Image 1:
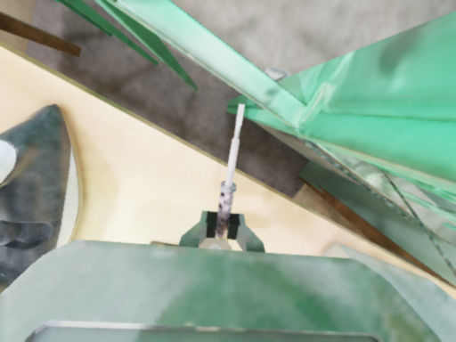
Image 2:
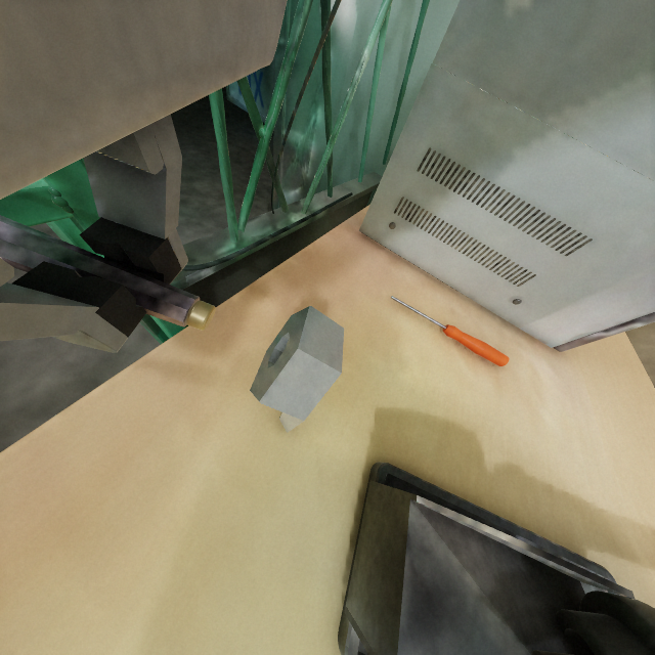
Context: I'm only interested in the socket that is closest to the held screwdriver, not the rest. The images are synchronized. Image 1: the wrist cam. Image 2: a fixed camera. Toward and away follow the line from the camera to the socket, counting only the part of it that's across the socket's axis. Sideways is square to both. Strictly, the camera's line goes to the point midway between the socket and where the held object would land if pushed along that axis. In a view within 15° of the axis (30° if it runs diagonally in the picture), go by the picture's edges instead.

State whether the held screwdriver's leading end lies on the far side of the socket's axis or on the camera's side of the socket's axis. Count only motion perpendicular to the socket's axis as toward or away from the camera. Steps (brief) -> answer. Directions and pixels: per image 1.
Image 1: leading end at [219, 235], socket at [214, 251]
Image 2: leading end at [210, 318], socket at [278, 349]
Let g be the gap along the axis, d the offset away from image 1's camera, and s the offset to the right in image 1
s ≈ -1.5 mm
In image 1 it looks 15.2 mm out along the axis: 0.34 g + 0.94 d + 0.01 s = 15.2
In image 2 it looks 27.2 mm out along the axis: 0.97 g + 0.23 d + 0.01 s = 27.2
Solving: g = 26.5 mm, d = 6.6 mm
Final answer: far side
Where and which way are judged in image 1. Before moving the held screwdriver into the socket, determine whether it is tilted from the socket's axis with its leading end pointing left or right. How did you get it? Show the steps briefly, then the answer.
Leading end at [219, 235]
50 mm back along its center line: [225, 205]
If it were straight, that would be at [231, 210]
The difference has a component of 7.9 px left
At about 1.19 px/mm, that's 7.9 / 1.19 = 6.6 mm
Its tail end leans asin(6.6 / 50) = 8° that way, so its leading end points right
Final answer: right
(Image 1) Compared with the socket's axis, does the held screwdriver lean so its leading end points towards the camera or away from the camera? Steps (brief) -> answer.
Leading end at [219, 235]
50 mm back along its center line: [225, 205]
If it were straight, that would be at [231, 210]
The difference has a component of 2.5 px away from the camera
At about 1.0 px/mm, that's 2.5 / 1.0 = 2.5 mm
Its tail end leans asin(2.5 / 50) = 3° that way, so its leading end points towards the camera
Final answer: towards
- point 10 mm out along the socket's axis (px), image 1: [215, 247]
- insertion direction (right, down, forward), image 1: [-0.22, 0.70, 0.67]
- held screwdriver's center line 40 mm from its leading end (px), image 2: [67, 264]
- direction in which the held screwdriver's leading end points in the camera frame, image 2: [0.85, 0.39, 0.36]
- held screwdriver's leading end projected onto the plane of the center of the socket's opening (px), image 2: [273, 351]
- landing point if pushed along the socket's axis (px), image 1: [215, 245]
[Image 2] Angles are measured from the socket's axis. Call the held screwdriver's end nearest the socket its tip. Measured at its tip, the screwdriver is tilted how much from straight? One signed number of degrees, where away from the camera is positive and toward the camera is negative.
-3°
